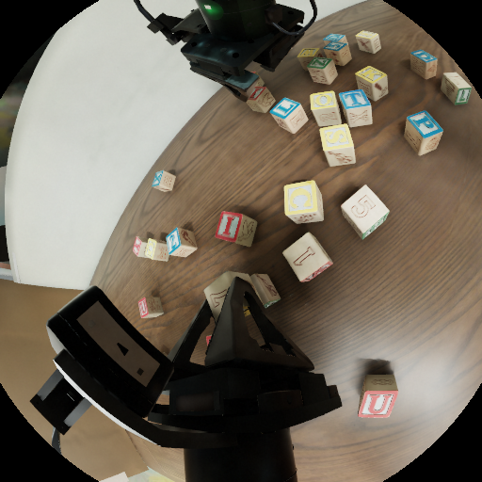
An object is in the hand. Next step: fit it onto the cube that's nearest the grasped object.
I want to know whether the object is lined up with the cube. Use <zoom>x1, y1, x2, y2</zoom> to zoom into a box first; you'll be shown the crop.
<zoom>190, 250, 290, 350</zoom>
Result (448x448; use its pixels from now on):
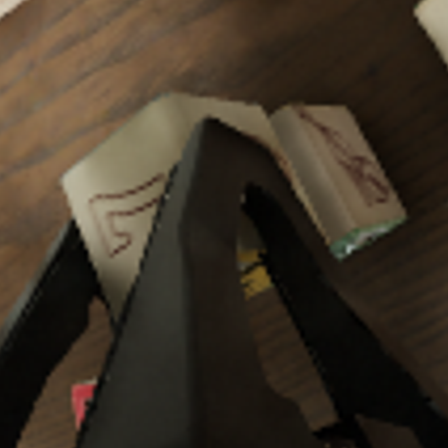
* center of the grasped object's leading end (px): (243, 212)
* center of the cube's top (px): (264, 201)
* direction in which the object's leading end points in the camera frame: [0.60, 0.22, 0.77]
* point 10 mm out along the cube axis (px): (238, 205)
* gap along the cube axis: 11.6 mm
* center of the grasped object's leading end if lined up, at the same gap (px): (233, 205)
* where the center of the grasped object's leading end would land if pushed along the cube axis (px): (274, 208)

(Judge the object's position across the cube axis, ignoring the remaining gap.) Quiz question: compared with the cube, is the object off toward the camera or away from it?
Toward it

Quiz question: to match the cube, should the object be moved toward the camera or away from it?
Away from it

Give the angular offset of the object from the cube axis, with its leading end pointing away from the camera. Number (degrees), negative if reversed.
-3

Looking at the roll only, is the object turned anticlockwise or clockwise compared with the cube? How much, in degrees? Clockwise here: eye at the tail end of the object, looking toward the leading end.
2° anticlockwise

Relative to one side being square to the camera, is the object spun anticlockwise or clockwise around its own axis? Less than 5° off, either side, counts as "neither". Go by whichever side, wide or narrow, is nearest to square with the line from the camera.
anticlockwise
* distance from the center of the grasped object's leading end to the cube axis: 2.5 mm
